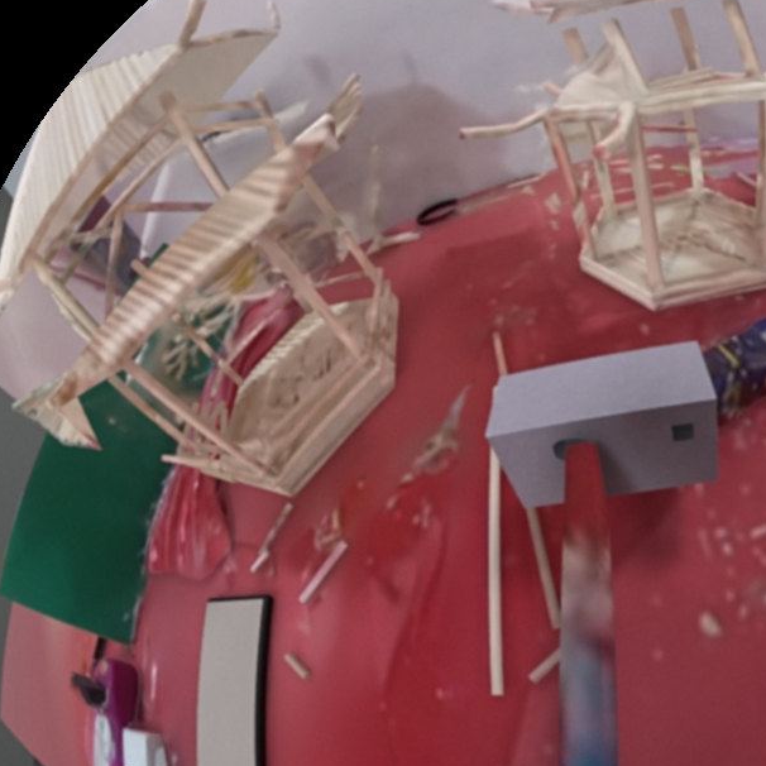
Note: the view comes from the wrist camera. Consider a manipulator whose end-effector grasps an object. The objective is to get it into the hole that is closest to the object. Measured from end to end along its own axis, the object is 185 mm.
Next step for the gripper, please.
Tilt the object's tail end 2.8° to the left and 5.4° nearer to the camera, pivoting on its leading end. Move the object 3 mm to the left and 4 mm further from the camera. Then guide it straight in.
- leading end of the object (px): [582, 451]
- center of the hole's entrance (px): [571, 449]
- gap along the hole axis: 4 mm
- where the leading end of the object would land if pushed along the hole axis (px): [582, 441]
